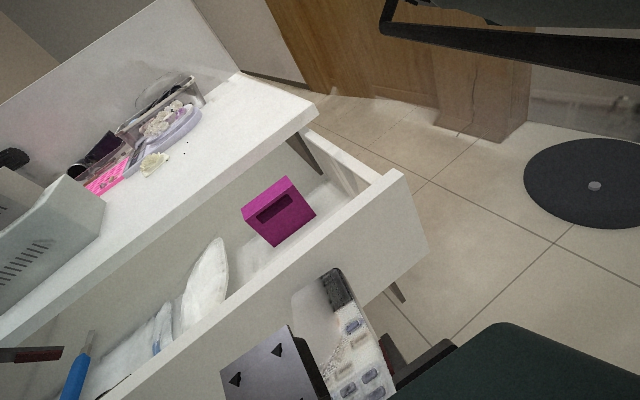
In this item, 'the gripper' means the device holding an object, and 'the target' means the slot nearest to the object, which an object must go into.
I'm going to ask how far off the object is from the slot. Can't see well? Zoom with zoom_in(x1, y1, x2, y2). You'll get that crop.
zoom_in(130, 70, 460, 400)
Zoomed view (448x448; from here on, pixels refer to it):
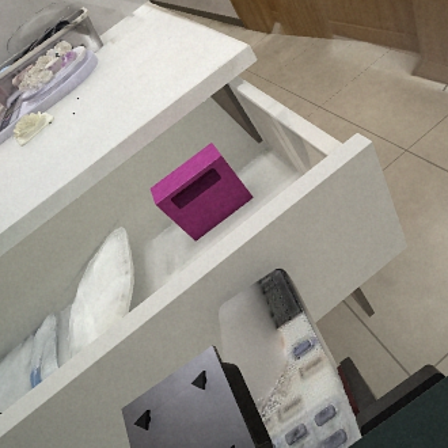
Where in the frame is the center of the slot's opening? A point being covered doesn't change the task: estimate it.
(196, 188)
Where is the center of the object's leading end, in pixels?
(254, 292)
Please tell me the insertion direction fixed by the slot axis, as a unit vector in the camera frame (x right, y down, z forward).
[-0.41, -0.49, 0.77]
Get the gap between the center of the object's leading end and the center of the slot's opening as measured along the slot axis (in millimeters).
155 mm
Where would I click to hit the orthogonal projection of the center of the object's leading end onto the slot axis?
(255, 301)
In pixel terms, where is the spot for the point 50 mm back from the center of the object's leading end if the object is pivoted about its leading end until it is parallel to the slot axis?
(288, 356)
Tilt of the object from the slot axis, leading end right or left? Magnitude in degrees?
right, 7 degrees
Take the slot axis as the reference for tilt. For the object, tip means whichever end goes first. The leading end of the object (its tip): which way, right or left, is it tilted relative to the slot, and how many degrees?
Right, 7°
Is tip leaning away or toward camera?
away
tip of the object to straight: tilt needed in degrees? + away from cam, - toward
-18°
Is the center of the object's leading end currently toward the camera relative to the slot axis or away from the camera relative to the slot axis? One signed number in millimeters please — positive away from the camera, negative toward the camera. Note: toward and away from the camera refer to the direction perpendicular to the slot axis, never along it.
-9
